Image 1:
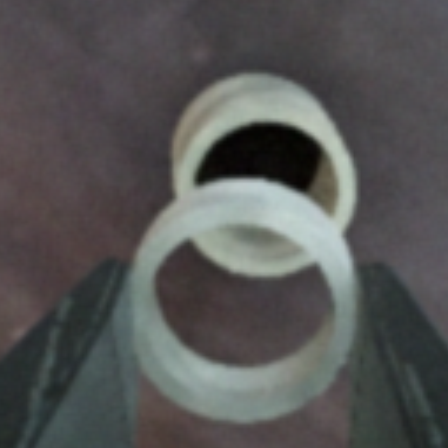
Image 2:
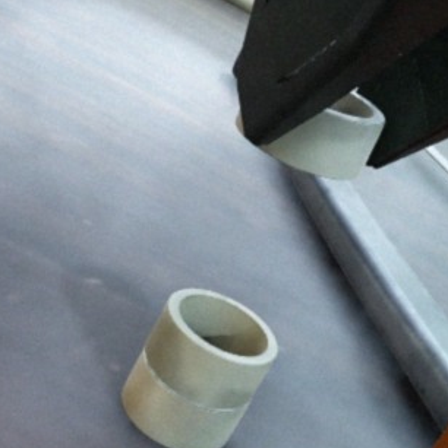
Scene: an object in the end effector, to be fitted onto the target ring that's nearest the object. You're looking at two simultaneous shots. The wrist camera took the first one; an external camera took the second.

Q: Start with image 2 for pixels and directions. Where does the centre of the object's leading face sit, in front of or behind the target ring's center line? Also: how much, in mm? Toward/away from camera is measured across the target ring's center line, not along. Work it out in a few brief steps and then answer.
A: Image 2: leading end at (298, 147), target ring at (224, 324)
Image 1: leading end at (244, 284), target ring at (266, 192)
Let g be the gap along the axis, d the offset away from image 2's camera, and s the offset to the right in image 2
s ≈ -3.5 mm
In image 2 it looks 29.6 mm out along the axis: 0.89 g + 0.46 d + 0.01 s = 29.6
In image 1 it looks -4.1 mm across the axis (right is positive): 0.83 d + 0.56 s = -4.1
Solving: g = 34.6 mm, d = -2.6 mm
Answer: In front, 2.6 mm

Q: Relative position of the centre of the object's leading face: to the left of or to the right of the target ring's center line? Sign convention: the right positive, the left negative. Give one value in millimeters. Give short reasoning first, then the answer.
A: Leading end at (298, 147), target ring at (224, 324)
Gap along the axis ≈ 34.8 mm
Pushed straight on, it lands at (203, 321)
Its miss has a component of 20.1 px to the left
Scale that way ≈ 5.82 px/mm
Offset = 20.1 / 5.82 = 3.5 mm
Answer: -3.5
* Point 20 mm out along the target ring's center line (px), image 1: (277, 242)
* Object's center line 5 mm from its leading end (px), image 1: (242, 299)
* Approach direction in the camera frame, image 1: [-0.09, -0.31, 0.95]
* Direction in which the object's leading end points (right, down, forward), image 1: [-0.01, -0.28, 0.96]
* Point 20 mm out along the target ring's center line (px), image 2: (276, 230)
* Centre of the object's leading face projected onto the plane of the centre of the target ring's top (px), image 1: (229, 188)
